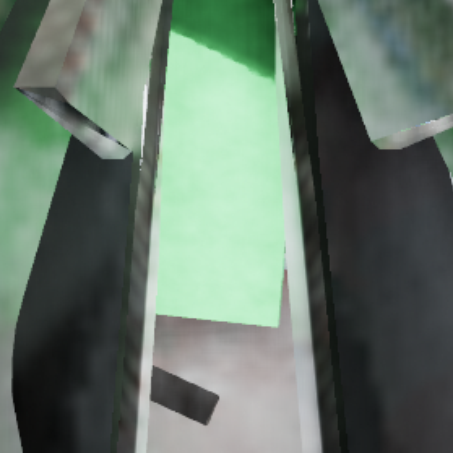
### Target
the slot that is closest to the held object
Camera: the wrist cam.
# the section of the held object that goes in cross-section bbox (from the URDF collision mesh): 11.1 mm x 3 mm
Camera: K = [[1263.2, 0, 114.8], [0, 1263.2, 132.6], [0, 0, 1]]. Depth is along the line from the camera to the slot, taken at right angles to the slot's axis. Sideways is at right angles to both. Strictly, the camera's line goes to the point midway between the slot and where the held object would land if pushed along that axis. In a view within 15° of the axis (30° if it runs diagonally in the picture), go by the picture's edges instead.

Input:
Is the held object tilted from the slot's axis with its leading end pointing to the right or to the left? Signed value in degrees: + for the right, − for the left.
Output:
13

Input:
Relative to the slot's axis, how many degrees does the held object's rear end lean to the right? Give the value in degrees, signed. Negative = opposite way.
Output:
-13

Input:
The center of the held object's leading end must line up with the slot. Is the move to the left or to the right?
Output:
Left

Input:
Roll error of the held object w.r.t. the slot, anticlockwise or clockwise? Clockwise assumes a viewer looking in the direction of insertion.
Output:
Anticlockwise

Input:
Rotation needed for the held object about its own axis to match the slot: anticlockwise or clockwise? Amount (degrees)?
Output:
13° clockwise

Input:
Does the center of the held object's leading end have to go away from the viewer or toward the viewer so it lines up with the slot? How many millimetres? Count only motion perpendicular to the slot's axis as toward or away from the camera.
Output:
3 mm toward

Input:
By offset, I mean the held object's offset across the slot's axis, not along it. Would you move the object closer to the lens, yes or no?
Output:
Yes

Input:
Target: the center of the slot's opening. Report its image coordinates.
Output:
[155, 384]

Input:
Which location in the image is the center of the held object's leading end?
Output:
[217, 308]

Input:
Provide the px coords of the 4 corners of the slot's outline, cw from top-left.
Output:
[104, 343], [220, 395], [207, 426], [89, 372]

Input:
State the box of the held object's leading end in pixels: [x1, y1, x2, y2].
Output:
[153, 289, 281, 328]

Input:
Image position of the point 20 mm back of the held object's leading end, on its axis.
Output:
[222, 145]

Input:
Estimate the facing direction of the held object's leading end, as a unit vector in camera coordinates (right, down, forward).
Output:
[0.04, 0.73, 0.69]

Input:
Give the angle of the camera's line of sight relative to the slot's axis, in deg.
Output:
34

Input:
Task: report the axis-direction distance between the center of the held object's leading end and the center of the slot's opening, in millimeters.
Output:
10

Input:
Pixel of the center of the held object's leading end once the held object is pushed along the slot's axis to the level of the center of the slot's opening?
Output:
[192, 368]

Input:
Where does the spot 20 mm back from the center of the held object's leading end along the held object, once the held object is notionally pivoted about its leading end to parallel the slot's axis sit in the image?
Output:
[280, 158]
